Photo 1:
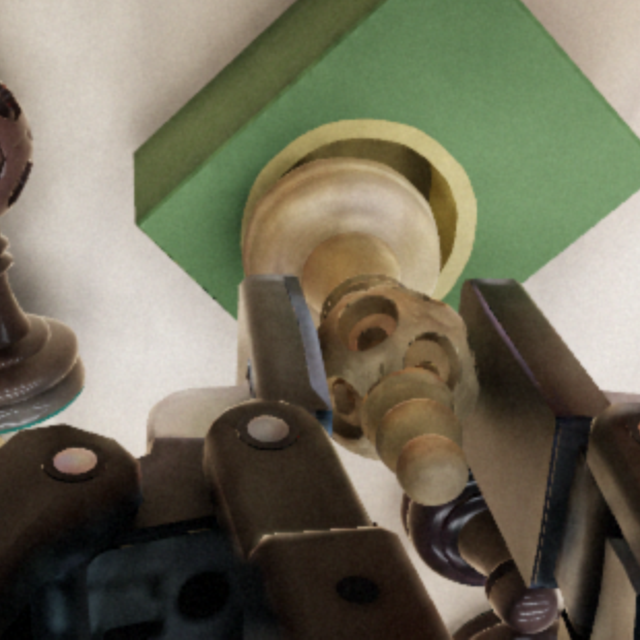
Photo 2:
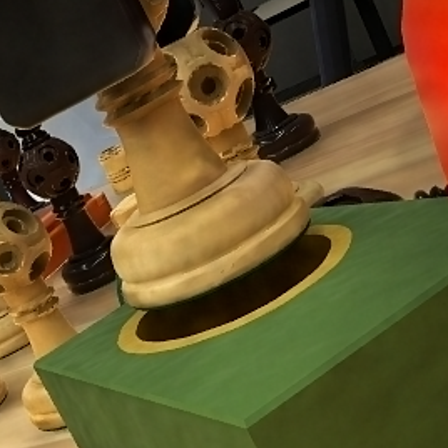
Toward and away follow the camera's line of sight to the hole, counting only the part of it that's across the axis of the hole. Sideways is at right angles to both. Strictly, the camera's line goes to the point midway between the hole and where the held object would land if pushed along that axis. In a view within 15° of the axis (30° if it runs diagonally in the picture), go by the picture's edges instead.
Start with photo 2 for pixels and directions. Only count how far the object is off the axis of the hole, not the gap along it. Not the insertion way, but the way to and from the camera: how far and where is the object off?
3.8 mm too far from the camera
